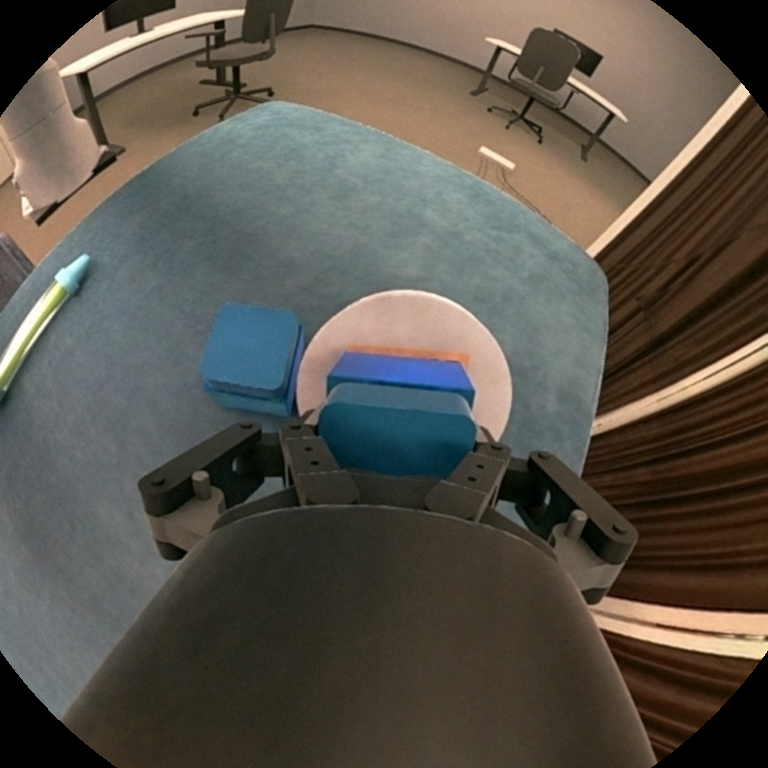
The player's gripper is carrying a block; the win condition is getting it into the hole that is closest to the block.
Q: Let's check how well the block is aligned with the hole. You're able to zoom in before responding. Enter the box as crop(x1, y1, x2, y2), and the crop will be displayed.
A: crop(280, 280, 550, 550)
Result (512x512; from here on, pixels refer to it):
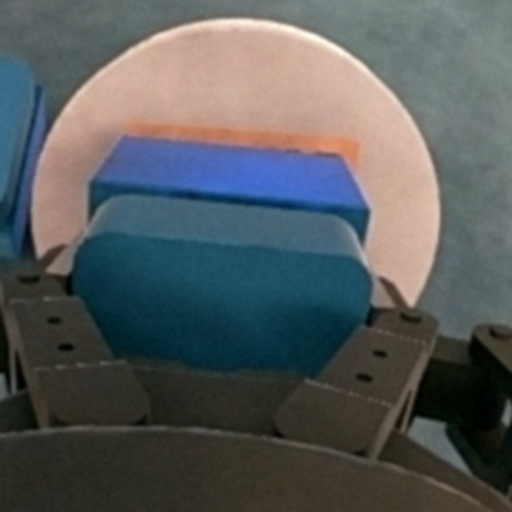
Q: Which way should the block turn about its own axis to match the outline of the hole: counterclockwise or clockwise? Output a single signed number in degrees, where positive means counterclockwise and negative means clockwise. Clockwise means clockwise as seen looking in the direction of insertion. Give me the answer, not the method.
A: 1
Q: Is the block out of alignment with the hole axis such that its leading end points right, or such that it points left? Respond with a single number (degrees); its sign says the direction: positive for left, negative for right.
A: 1
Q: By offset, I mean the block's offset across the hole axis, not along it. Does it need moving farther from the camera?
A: Yes.
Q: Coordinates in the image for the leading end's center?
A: [222, 248]
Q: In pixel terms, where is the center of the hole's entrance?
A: [233, 239]
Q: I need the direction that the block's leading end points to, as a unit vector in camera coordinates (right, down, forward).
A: [0.07, -0.36, 0.93]
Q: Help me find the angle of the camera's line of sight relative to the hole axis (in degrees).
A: 25°
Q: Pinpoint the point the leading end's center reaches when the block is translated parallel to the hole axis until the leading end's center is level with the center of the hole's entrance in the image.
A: [225, 218]
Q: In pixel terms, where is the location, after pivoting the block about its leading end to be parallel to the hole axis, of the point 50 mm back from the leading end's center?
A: [212, 349]
